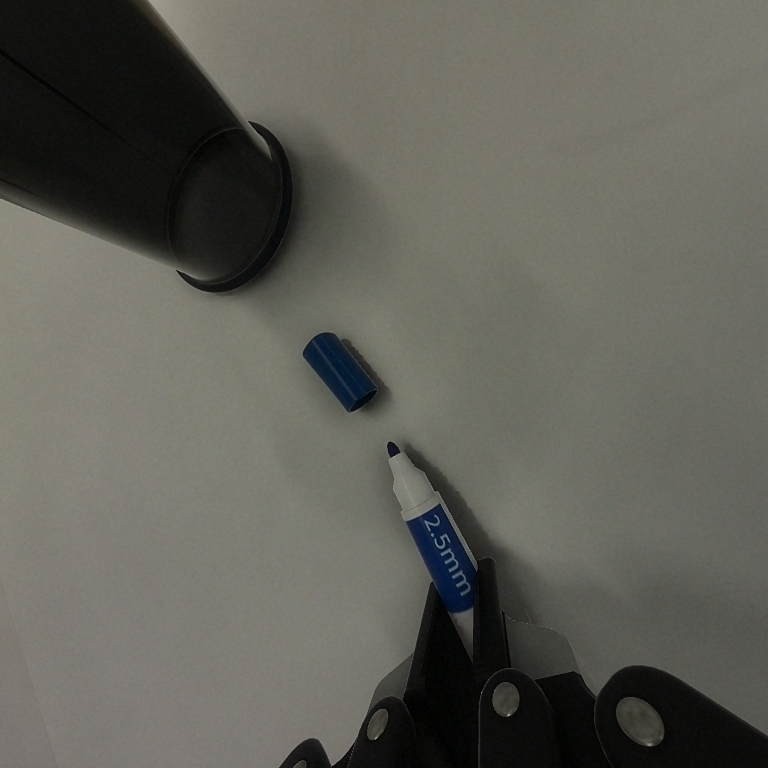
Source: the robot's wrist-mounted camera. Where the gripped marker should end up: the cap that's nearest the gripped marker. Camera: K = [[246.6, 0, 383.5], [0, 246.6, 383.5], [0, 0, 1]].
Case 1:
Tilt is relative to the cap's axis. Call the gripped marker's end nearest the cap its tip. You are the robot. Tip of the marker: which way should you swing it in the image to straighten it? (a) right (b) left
b

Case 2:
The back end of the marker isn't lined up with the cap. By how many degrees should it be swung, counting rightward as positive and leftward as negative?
+11°

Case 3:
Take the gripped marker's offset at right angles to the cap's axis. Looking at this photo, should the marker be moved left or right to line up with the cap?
It should be moved right.

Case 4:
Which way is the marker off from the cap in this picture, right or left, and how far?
Left, 2.3 mm

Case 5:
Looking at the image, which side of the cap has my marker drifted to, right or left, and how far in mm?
Left, 2.3 mm

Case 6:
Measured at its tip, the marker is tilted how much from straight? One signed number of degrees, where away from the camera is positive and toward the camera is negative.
+7°
